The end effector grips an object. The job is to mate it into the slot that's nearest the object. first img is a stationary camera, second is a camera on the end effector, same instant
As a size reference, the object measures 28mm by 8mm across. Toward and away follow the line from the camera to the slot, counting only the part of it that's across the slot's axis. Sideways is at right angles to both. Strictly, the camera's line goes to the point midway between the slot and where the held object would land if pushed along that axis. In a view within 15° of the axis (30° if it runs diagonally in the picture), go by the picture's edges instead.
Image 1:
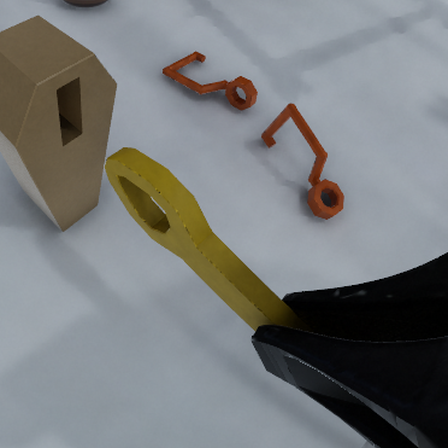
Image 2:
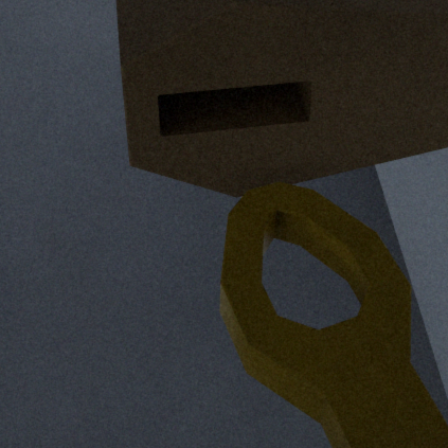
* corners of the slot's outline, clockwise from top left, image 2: [157, 95], [312, 80], [309, 121], [160, 136]
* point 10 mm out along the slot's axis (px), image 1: [88, 128]
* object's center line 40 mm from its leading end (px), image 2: [362, 387]
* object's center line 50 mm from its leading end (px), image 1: [216, 265]
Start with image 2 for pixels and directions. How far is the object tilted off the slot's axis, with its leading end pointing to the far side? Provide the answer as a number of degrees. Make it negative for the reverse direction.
-5
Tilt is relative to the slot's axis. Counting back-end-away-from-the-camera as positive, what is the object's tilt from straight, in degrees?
5 degrees
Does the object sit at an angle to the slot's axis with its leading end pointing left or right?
left
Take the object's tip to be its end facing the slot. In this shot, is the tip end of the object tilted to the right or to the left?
It's tilted to the left.
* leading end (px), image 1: [113, 156]
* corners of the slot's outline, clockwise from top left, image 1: [56, 89], [79, 76], [82, 133], [62, 146]
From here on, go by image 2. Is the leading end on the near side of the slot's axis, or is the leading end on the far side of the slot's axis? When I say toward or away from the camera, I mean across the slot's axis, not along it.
far side
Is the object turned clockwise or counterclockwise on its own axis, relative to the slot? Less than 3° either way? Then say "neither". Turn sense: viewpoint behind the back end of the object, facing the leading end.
neither
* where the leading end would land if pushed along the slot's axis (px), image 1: [67, 117]
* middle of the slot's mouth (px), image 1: [70, 113]
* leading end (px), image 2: [262, 200]
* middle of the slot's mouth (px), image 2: [236, 108]
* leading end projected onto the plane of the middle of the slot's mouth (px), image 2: [241, 113]
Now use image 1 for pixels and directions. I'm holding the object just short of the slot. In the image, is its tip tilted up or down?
Up
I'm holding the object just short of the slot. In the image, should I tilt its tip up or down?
Down
